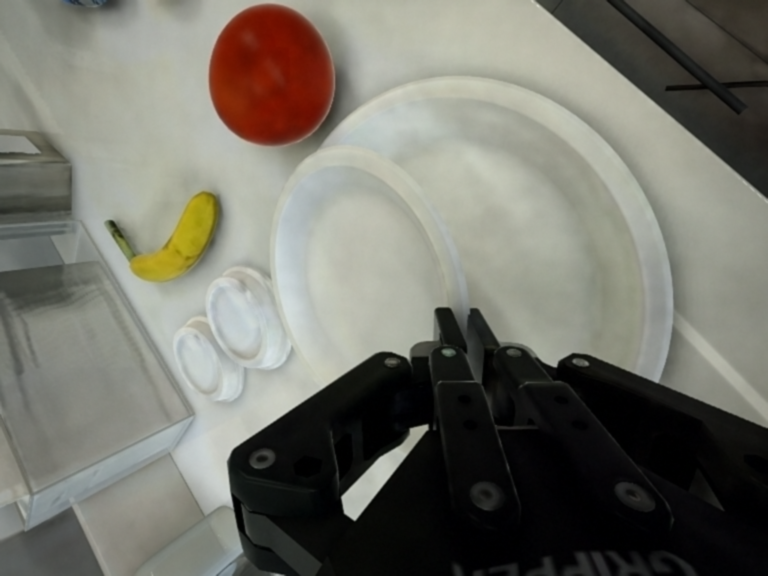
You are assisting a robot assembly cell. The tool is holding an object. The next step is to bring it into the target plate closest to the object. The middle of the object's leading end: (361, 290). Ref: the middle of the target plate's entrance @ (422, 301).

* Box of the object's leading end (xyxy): [301, 187, 445, 385]
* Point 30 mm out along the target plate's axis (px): (393, 315)
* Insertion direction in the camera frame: [0.56, -0.21, 0.80]
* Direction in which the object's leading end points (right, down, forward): [0.68, -0.23, 0.70]
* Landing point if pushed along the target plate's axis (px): (380, 283)
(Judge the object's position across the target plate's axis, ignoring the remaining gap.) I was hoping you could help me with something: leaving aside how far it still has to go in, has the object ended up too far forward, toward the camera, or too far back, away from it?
back
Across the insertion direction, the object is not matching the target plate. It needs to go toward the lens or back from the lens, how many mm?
Toward the lens, 22.4 mm.
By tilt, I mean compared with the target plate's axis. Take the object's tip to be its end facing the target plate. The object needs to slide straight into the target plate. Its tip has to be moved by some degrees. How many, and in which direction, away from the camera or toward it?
8.7 degrees, away from the camera.
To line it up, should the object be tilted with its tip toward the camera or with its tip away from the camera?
Tilt it 8.7° with its tip away from the camera.
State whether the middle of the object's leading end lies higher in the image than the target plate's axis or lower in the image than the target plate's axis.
Higher
